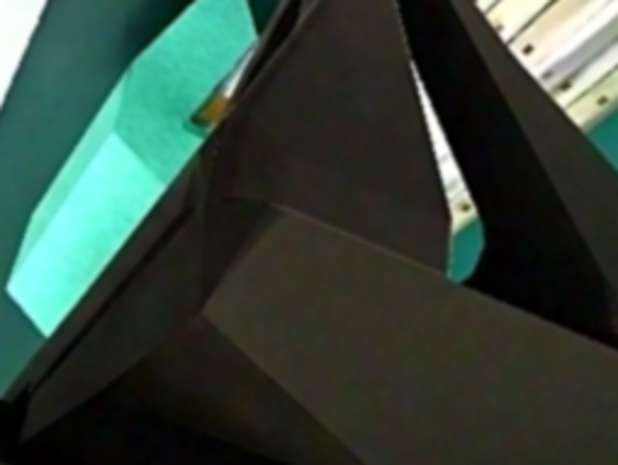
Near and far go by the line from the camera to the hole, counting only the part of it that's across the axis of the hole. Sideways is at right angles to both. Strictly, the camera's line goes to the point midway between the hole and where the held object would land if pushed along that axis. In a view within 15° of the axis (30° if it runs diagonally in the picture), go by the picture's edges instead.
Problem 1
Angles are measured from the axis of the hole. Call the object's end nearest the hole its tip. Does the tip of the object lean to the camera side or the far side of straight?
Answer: It leans to the far side, by 18°.
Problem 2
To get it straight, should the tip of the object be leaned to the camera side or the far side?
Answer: Lean it 18° to the camera side.
